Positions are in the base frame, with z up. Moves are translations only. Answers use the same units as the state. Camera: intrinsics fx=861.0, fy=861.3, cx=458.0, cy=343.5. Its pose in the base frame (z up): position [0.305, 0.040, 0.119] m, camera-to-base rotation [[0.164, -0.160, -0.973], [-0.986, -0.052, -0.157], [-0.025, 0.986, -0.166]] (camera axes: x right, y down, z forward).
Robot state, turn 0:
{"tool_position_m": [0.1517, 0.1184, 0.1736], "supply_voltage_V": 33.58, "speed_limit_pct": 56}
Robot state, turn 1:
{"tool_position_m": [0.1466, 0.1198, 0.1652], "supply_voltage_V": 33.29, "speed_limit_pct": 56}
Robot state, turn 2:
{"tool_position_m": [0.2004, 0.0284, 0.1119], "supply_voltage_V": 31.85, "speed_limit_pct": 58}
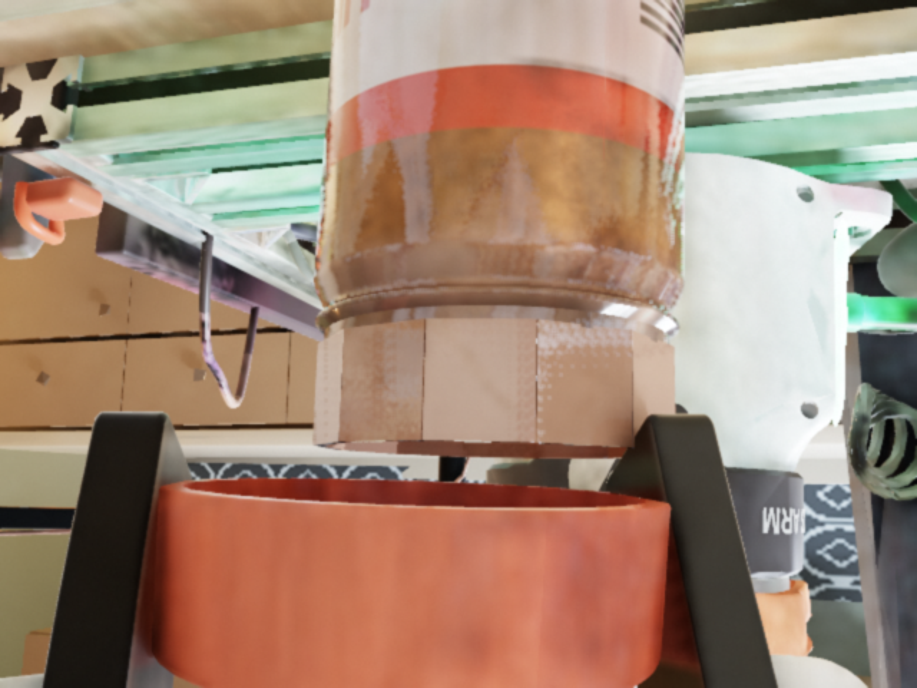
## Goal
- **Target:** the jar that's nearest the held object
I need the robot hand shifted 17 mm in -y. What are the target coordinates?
[0.2004, 0.0114, 0.1119]
